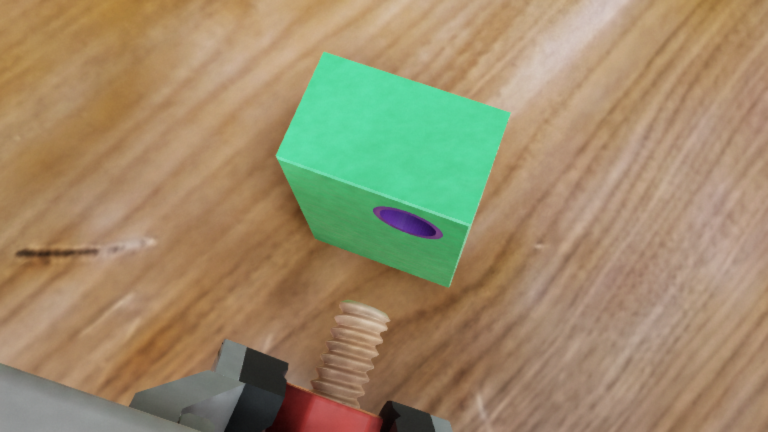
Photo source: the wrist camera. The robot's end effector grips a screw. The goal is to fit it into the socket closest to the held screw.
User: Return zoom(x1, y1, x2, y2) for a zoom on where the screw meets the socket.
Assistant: zoom(150, 62, 520, 432)
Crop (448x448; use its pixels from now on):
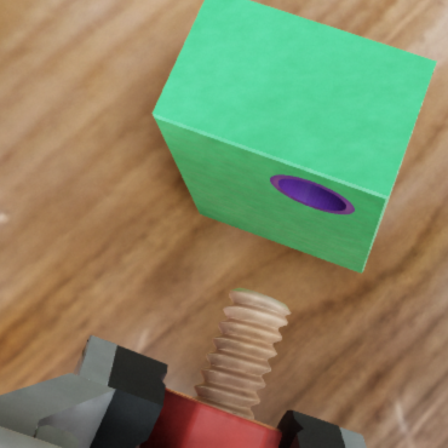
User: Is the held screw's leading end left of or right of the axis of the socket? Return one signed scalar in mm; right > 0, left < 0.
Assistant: -1.8
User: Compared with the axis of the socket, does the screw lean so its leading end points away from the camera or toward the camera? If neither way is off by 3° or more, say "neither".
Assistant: neither
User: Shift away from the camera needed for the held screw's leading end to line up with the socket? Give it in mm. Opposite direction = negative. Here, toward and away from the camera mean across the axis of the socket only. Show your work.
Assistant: Leading end at (262, 297), socket at (311, 195)
Gap along the axis ≈ 23.2 mm
Pushed straight in, it lands at (305, 187)
Its miss has a component of 5.2 px toward the camera
Scale that way ≈ 1.4 px/mm
Offset = 5.2 / 1.4 = 3.7 mm
Answer: 3.7
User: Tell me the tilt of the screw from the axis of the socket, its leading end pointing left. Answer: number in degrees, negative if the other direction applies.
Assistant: 1
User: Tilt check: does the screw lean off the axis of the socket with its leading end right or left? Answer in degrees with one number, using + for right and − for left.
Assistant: -1
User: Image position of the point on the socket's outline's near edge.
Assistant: (315, 185)
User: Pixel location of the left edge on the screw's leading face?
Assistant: (231, 286)
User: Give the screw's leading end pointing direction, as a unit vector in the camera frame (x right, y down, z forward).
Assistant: [0.34, -0.91, 0.25]
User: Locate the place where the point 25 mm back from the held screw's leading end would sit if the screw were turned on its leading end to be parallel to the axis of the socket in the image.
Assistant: (211, 427)
